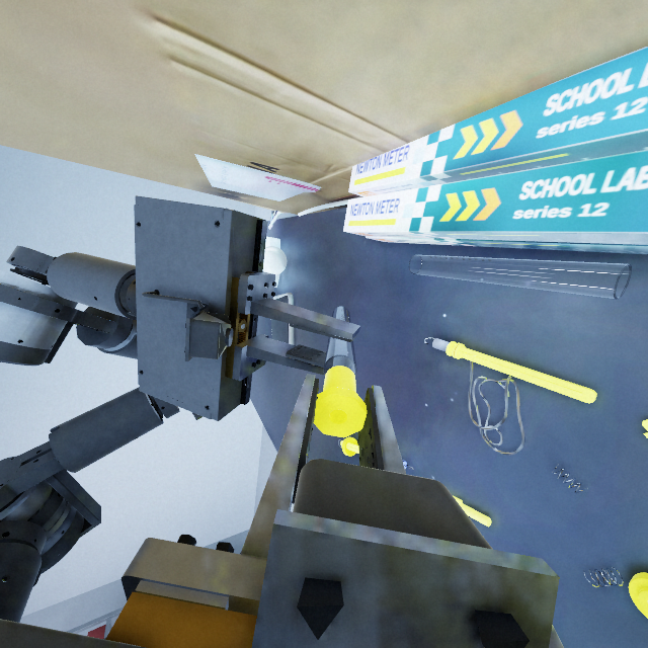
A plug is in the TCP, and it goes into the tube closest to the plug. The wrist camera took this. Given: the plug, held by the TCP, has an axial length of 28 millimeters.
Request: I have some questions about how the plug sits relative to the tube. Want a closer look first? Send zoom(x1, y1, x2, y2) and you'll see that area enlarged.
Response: zoom(290, 320, 400, 430)
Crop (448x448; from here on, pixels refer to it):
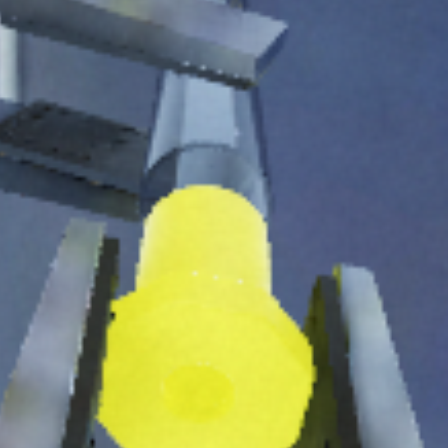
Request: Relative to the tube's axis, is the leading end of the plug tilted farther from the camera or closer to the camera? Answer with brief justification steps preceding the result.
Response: Leading end at (205, 236)
20 mm back along its center line: (200, 340)
If it were straight, that would be at (204, 316)
The difference has a component of 24.8 px farther from the camera
At about 7.9 px/mm, that's 24.8 / 7.9 = 3.1 mm
Its tail end leans asin(3.1 / 20) = 9° that way, so its leading end points closer to the camera
Answer: Closer
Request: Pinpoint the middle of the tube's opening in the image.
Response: (205, 206)
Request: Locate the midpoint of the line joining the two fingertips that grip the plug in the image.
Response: (201, 335)
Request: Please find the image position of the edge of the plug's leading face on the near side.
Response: (206, 184)
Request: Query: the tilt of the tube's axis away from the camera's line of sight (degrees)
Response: 25 deg
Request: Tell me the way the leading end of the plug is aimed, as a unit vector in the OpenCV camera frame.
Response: [0.08, -0.40, 0.91]
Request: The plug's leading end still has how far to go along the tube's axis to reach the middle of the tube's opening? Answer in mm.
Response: 9.3 mm
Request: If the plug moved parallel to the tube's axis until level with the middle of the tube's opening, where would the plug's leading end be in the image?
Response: (206, 206)
